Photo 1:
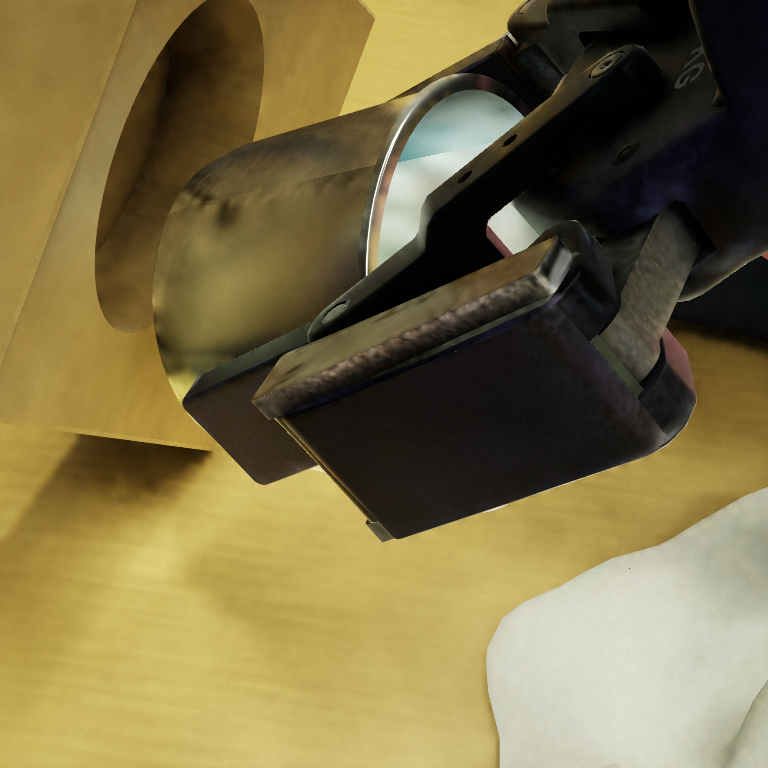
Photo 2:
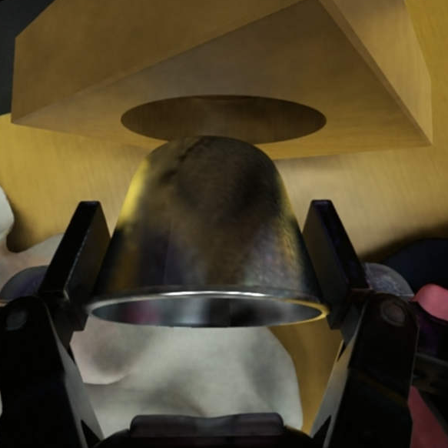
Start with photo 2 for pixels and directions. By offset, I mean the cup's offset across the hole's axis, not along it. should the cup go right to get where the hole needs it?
yes
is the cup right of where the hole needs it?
no
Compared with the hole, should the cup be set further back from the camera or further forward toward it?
Further forward
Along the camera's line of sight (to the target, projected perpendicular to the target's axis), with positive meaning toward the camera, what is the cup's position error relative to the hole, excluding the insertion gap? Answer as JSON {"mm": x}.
{"mm": -25.7}
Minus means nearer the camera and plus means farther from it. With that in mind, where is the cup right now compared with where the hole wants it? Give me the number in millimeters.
+25.7 mm
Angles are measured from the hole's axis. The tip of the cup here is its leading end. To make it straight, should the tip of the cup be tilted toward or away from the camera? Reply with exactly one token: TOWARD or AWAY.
TOWARD
